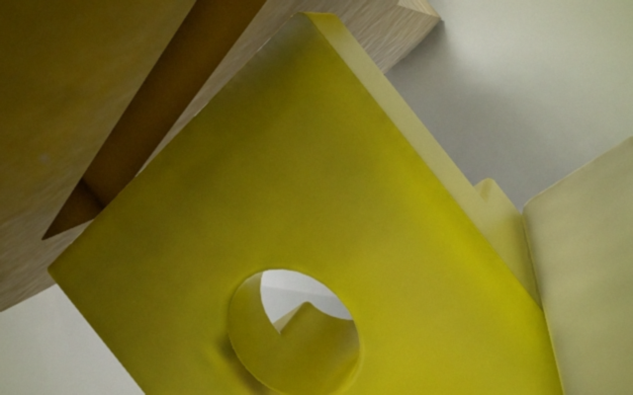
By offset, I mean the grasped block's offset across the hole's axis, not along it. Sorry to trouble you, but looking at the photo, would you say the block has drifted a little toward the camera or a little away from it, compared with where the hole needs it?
toward
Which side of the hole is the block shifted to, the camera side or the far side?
The camera side, 2.6 mm.
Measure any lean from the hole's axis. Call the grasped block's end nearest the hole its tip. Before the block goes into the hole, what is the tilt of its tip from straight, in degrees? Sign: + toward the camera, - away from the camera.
+4°
